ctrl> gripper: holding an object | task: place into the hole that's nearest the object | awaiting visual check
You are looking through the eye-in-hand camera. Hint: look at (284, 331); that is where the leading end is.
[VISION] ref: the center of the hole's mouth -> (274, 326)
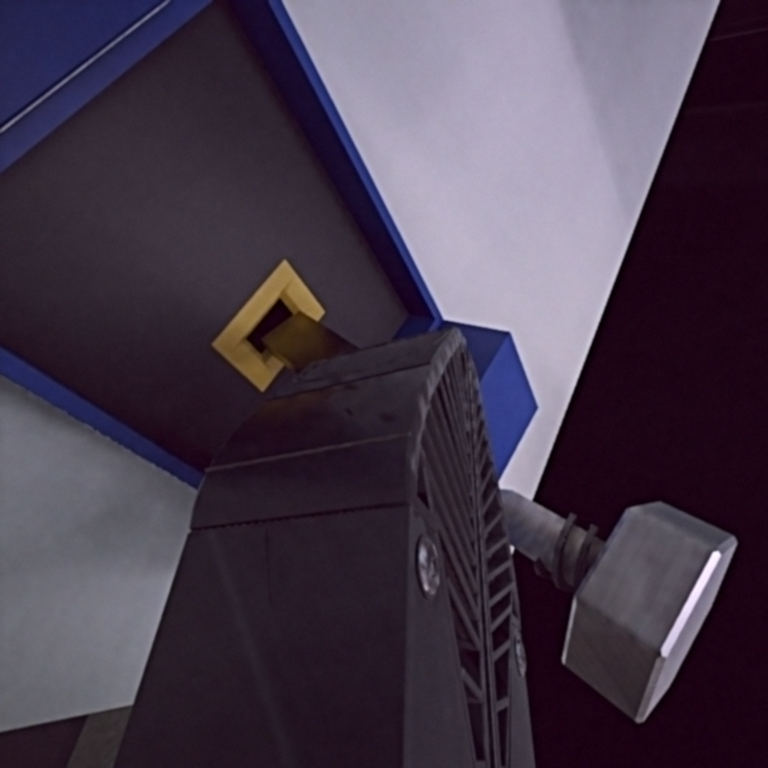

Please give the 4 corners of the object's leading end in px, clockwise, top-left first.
(260, 339), (299, 310), (307, 324), (269, 353)
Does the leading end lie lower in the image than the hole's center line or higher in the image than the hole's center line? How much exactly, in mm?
0.4 mm lower
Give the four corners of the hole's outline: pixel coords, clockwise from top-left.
(283, 292), (301, 314), (264, 361), (243, 340)
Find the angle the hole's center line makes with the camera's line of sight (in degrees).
36
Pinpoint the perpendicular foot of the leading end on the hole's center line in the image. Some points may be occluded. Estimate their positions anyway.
(277, 327)
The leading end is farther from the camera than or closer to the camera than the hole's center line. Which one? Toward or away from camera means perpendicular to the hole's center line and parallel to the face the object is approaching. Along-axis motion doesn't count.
Farther
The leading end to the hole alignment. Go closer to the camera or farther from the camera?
Closer
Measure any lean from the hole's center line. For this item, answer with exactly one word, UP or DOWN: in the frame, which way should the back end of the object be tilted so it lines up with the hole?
UP
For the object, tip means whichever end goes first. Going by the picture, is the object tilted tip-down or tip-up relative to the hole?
tip-up
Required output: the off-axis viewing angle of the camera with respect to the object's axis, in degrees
34
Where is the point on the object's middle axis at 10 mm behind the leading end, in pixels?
(306, 346)
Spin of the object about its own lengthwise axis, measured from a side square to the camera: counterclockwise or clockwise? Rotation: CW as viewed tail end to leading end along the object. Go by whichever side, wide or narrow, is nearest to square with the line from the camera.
Clockwise
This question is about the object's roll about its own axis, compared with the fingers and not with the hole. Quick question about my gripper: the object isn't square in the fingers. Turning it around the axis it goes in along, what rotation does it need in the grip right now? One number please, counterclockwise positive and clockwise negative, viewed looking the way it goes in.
8°
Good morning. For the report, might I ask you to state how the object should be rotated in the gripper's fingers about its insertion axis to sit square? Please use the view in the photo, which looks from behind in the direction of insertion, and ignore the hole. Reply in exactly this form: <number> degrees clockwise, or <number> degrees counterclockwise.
8 degrees counterclockwise
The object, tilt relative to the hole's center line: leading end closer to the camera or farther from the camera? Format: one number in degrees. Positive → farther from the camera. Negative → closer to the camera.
4
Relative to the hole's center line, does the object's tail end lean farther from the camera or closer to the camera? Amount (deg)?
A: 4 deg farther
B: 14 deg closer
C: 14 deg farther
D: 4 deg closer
D
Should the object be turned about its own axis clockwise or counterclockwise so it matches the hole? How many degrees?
9 deg counterclockwise
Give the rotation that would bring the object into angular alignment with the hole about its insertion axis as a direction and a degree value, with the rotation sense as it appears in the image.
anticlockwise 9 deg
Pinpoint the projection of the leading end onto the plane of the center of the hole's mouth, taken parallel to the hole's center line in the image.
(280, 330)
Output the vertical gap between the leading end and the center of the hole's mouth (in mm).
1.4
